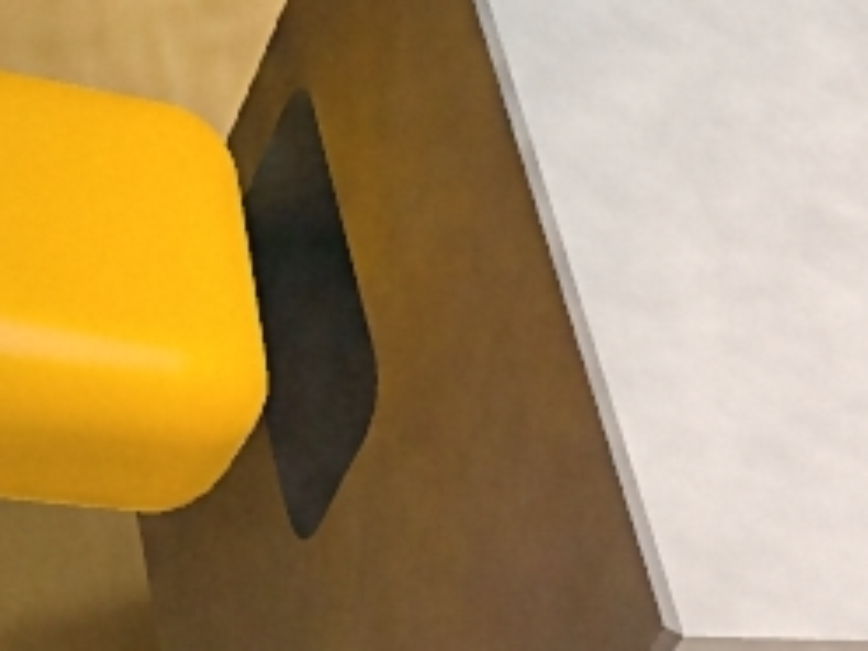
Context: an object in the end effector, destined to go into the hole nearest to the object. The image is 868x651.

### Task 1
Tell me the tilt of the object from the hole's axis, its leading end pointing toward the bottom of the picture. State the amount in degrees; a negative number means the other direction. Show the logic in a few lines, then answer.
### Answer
Leading end at (231, 316)
10 mm back along its center line: (95, 296)
If it were straight, that would be at (93, 303)
The difference has a component of 7.0 px toward the top of the picture
At about 13.91 px/mm, that's 7.0 / 13.91 = 0.5 mm
Its tail end leans asin(0.5 / 10) = 3° that way, so its leading end points toward the bottom of the picture
Answer: +3

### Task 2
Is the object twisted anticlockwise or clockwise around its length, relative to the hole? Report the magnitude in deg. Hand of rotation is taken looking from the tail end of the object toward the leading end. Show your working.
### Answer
Across its leading end, its midline runs from (212, 182) to (253, 459)
Matched to the hole, that would run from (207, 190) to (257, 451)
So it's rolled about 4° clockwise
Answer: 4° clockwise

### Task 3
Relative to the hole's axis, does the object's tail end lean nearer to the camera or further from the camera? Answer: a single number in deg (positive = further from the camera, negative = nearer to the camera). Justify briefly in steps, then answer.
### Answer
If it were straight, the object would be seen about 72° from end-on
It's seen about 70° from end-on
Its tail end leans 72 - 70 = 2° nearer to the camera, so its leading end points further from the camera
Answer: -2
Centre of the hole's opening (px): (300, 312)
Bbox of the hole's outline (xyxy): [226, 63, 386, 567]
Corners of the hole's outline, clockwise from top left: (303, 63), (386, 397), (297, 567), (226, 238)
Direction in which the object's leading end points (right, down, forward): [0.78, 0.11, 0.62]
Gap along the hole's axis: 5.2 mm
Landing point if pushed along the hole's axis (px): (300, 322)
